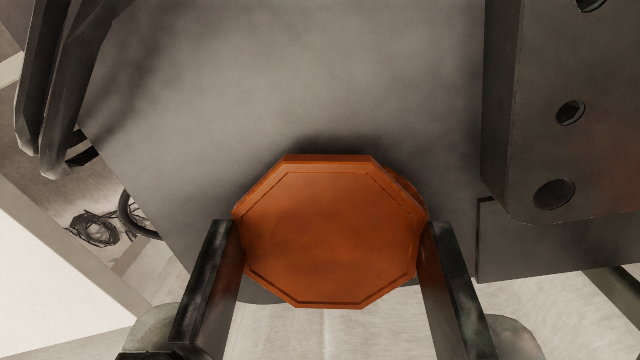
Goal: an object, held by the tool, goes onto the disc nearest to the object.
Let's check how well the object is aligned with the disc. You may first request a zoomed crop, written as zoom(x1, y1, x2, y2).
zoom(170, 0, 510, 340)
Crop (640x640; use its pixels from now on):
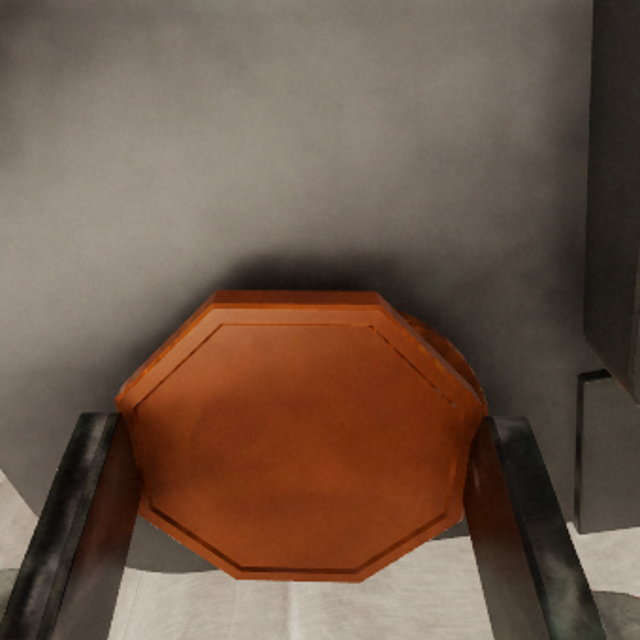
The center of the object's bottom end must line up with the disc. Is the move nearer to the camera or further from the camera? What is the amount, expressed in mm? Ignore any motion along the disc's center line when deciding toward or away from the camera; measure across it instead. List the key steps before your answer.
Leading end at (297, 441), disc at (326, 445)
Gap along the axis ≈ 5.7 mm
Pushed straight on, it lands at (297, 421)
Its miss has a component of 23.6 px nearer to the camera
Scale that way ≈ 3.67 px/mm
Offset = 23.6 / 3.67 = 6.4 mm
So: Further, 6.4 mm
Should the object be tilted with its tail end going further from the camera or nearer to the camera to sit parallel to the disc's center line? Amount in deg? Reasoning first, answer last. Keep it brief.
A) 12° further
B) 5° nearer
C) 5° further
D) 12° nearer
If it were straight, the object would be seen about 43° from end-on
It's seen about 38° from end-on
Its tail end leans 43 - 38 = 5° nearer to the camera, so its leading end points further from the camera
So: C
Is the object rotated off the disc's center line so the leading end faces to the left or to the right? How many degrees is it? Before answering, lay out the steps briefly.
Leading end at (297, 441)
10 mm back along its center line: (296, 476)
If it were straight, that would be at (296, 480)
The difference has a component of 0.4 px to the right
At about 5.63 px/mm, that's 0.4 / 5.63 = 0.1 mm
Its tail end leans asin(0.1 / 10) = 1° that way, so its leading end points to the left
So: Left, 1°
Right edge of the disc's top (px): (489, 443)
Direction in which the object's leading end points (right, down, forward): [0.03, -0.45, 0.89]
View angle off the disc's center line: 43°
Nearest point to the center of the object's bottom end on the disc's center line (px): (327, 465)
